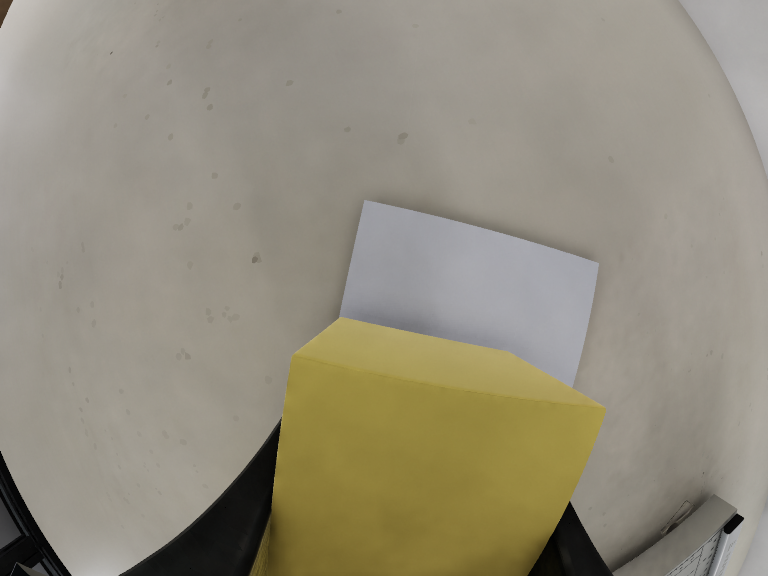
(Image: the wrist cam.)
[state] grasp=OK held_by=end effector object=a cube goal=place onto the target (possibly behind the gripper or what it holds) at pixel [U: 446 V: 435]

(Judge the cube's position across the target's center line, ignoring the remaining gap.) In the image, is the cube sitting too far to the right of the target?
No
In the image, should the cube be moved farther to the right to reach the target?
Yes
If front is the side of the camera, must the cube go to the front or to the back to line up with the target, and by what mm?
To the back, 21.4 mm.
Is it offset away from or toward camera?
Toward
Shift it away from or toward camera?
Away
